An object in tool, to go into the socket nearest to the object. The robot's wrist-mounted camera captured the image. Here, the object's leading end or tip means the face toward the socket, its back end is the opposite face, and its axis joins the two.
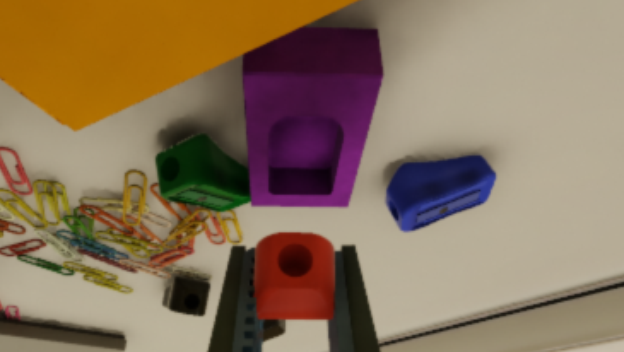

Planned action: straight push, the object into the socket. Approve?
Not yet. Tilt the object's back end 7° nearer to the camera, pivoting on its leading end. Shift the object 3 mm to the right and 2 mm further from the camera. Then slide it straight in.
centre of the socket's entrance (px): (303, 160)
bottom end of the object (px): (294, 257)
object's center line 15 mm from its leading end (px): (293, 313)
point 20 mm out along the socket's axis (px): (304, 217)
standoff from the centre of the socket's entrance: 33 mm
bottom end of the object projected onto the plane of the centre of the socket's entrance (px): (292, 156)
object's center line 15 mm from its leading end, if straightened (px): (294, 311)
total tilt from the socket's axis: 7°
